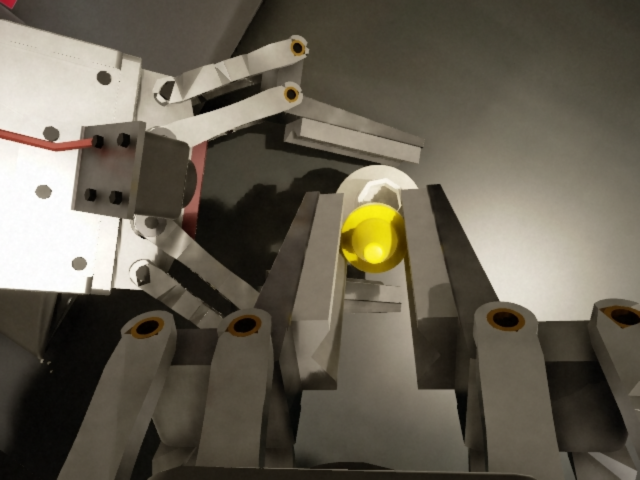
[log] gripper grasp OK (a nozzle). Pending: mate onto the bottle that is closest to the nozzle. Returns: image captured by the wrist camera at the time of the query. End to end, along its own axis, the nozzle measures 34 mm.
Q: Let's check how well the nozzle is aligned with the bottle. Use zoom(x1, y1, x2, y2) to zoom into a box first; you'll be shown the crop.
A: zoom(290, 140, 480, 330)
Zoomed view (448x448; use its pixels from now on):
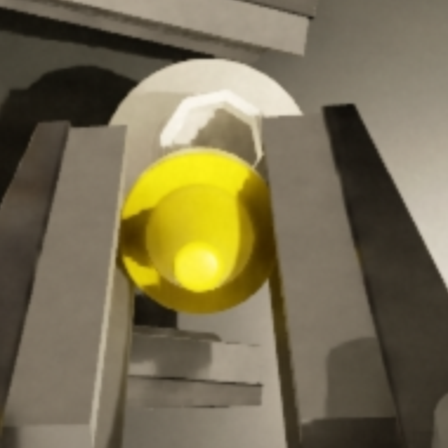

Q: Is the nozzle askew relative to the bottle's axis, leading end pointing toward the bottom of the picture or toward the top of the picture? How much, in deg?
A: 8 degrees up

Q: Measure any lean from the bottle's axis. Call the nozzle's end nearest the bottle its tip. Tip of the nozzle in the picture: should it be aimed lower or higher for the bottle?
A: lower
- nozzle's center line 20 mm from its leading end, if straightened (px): (205, 221)
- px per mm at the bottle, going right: 7.4

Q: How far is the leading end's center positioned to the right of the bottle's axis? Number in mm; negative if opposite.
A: -2

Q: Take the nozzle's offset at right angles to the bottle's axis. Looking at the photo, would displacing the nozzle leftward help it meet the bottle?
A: No
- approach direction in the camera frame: [0.08, 0.00, 1.00]

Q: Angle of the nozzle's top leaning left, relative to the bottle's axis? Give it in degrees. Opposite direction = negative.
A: 2

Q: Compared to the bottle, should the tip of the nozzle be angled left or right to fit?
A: Left.

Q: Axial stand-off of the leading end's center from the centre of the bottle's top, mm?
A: Can't tell exactly when looking along the axis: roughly 0 to 12 mm. A side view would help.
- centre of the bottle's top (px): (216, 145)
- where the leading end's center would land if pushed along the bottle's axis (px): (198, 223)
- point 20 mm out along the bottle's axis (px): (224, 132)

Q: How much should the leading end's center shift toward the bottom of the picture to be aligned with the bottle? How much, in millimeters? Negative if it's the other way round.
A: -10
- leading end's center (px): (199, 222)
